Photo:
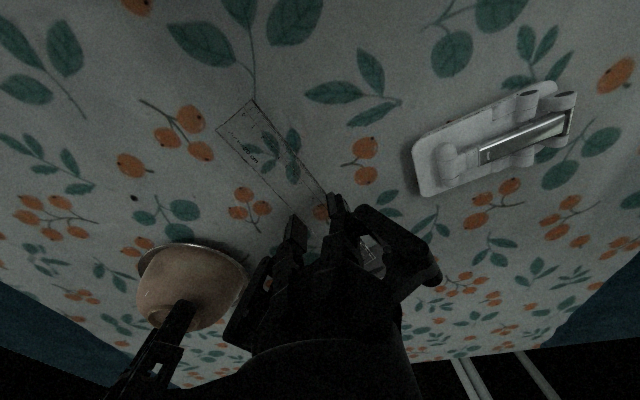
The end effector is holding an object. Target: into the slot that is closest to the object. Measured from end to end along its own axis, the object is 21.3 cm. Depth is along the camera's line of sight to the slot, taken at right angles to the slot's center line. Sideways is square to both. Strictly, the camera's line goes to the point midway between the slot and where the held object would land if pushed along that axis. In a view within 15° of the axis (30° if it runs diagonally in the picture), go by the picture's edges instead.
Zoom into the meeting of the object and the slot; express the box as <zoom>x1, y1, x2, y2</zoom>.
<zoom>260, 180, 390, 310</zoom>
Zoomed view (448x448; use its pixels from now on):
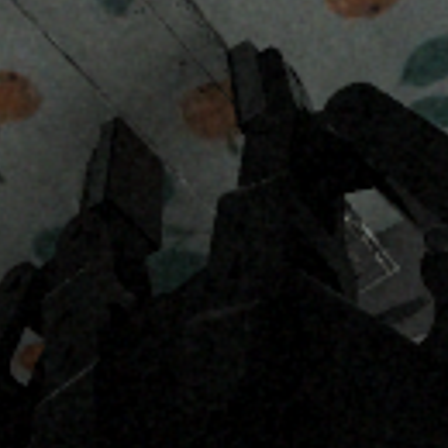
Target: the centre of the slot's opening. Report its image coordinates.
(379, 322)
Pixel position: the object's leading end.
(357, 295)
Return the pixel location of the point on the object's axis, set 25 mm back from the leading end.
(324, 258)
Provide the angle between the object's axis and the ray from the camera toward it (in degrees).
40
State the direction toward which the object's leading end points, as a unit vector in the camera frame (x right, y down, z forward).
[0.56, 0.68, 0.47]
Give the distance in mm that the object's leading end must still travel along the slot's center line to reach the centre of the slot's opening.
1.3 mm
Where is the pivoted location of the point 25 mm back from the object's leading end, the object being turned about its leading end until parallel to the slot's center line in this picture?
(324, 256)
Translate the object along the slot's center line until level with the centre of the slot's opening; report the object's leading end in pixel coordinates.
(358, 297)
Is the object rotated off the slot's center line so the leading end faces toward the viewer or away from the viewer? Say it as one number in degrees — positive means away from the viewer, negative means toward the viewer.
1
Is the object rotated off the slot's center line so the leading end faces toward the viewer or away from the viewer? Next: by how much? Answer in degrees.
1 deg away
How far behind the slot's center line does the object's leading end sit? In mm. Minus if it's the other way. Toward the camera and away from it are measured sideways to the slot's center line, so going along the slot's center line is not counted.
13.4
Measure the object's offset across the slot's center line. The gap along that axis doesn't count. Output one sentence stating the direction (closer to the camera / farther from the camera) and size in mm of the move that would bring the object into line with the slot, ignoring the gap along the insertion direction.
Move it 13.4 mm closer to the camera.
